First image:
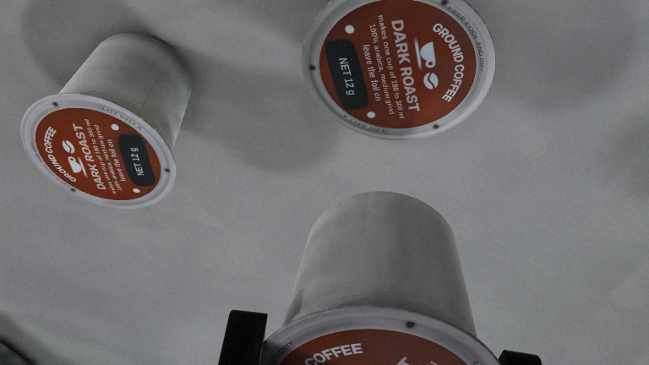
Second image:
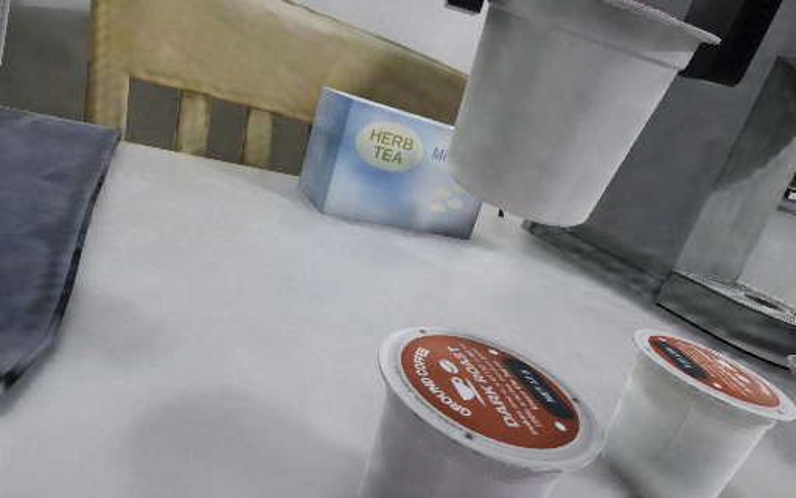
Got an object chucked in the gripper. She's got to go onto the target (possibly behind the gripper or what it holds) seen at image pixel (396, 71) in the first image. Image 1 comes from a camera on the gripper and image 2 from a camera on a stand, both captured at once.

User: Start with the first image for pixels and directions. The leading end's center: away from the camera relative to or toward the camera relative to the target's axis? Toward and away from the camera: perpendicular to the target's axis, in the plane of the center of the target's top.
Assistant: Away
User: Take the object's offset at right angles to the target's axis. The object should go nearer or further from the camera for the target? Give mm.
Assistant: Nearer, 26.9 mm.
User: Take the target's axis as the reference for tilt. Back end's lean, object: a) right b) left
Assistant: a
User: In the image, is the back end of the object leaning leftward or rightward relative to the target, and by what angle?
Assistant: Rightward, 2°
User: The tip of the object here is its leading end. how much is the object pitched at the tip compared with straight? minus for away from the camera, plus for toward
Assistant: -11°
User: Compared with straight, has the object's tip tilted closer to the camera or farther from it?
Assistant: Farther from the camera.
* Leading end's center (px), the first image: (381, 249)
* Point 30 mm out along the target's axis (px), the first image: (389, 148)
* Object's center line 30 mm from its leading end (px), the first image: (378, 341)
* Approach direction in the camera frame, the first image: [0.13, -0.71, 0.69]
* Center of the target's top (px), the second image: (490, 380)
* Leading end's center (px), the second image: (513, 190)
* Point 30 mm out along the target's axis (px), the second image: (542, 256)
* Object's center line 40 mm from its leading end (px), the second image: (587, 22)
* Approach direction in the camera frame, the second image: [-0.30, 0.91, 0.28]
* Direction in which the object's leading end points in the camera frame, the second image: [-0.29, 0.84, 0.46]
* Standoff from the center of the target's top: 38.0 mm
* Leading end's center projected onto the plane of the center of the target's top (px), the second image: (462, 323)
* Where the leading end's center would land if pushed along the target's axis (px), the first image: (389, 147)
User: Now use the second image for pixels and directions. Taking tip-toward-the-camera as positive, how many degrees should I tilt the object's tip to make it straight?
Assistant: 10 degrees
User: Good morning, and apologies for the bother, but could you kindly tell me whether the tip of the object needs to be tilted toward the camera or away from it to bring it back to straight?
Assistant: Toward
